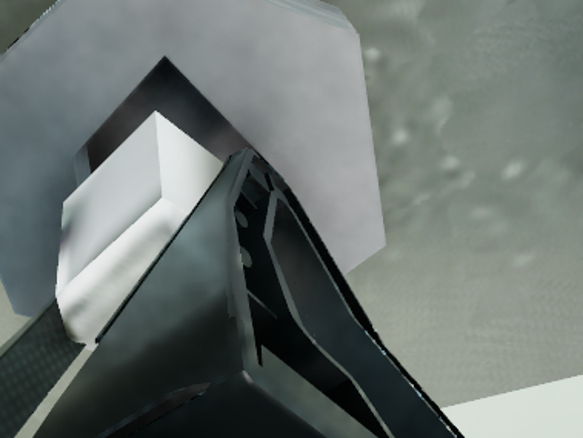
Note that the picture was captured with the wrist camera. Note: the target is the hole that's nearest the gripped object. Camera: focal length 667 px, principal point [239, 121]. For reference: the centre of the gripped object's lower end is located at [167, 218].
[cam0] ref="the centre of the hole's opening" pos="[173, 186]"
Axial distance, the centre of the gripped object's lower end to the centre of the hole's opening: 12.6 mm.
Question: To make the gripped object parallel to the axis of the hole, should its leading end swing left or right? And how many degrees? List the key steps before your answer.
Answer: Leading end at [167, 218]
10 mm back along its center line: [171, 260]
If it were straight, that would be at [163, 248]
The difference has a component of 8.4 px right
At about 5.74 px/mm, that's 8.4 / 5.74 = 1.5 mm
Its rear end leans asin(1.5 / 10) = 9° that way, so its leading end points left
=> 9 degrees right
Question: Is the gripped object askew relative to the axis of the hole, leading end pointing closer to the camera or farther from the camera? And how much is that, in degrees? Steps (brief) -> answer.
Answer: If it were straight, the gripped object would be seen about 31° from end-on
It's seen about 47° from end-on
Its rear end leans 47 - 31 = 16° farther from the camera, so its leading end points closer to the camera
=> 16 degrees closer
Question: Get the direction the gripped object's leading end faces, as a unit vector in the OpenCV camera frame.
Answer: [-0.15, -0.62, 0.77]
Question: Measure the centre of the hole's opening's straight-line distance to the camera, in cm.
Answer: 13.8 cm
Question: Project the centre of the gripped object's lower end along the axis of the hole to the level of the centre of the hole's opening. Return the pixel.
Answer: [171, 186]
